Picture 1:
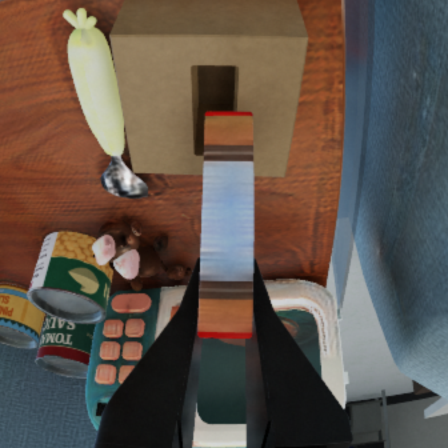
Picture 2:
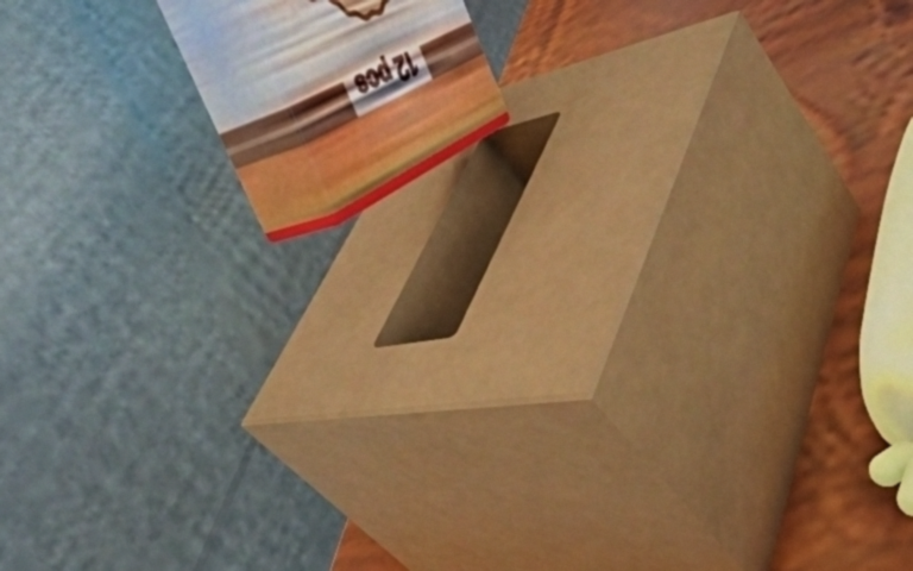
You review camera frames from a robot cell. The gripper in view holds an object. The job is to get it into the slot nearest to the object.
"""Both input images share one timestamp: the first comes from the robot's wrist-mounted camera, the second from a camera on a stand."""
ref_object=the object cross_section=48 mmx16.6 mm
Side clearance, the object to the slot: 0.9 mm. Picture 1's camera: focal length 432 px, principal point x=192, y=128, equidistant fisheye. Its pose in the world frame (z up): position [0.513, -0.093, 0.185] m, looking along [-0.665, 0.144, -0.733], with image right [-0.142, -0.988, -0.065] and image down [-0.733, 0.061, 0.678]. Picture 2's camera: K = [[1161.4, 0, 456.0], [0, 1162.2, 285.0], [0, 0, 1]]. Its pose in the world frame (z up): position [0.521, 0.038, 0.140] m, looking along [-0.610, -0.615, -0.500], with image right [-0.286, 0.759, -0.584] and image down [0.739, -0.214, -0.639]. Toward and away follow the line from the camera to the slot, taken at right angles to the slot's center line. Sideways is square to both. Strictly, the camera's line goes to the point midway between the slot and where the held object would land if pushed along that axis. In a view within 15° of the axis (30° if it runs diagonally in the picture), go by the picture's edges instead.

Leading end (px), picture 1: x=228, y=136
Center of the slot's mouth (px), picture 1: x=214, y=114
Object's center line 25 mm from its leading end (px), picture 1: x=228, y=197
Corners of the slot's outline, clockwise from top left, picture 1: x=190, y=65, x=239, y=66, x=234, y=156, x=194, y=155
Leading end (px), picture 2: x=398, y=179
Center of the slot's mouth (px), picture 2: x=470, y=225
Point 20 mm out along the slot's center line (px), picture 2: x=396, y=140
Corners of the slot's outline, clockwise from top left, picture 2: x=483, y=133, x=562, y=110, x=454, y=337, x=371, y=348
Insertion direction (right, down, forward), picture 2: [0.58, 0.64, 0.50]
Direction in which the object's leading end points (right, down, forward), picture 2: [0.38, 0.90, 0.23]
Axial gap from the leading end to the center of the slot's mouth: 0.0129 m
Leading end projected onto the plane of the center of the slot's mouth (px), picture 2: x=444, y=231
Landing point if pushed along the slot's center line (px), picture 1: x=228, y=114
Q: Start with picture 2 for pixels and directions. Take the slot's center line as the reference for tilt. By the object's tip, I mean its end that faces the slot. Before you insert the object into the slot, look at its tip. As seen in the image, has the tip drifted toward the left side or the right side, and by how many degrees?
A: The left side, 18 degrees
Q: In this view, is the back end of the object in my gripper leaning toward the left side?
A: No
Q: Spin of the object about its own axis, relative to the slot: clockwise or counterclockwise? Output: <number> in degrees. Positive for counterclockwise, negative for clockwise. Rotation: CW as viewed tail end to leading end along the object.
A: 1
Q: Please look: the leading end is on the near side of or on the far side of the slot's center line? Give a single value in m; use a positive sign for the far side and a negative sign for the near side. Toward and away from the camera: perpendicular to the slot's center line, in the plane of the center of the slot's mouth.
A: 0.0044
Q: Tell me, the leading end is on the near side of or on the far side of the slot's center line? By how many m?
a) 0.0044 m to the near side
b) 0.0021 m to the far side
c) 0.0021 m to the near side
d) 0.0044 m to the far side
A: d
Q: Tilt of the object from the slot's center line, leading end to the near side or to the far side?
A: Near side
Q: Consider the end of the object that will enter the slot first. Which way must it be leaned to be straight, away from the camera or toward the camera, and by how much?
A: Away from the camera, 17°
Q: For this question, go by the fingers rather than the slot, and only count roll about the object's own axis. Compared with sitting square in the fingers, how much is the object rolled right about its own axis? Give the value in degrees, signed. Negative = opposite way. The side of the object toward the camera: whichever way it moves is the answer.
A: 1
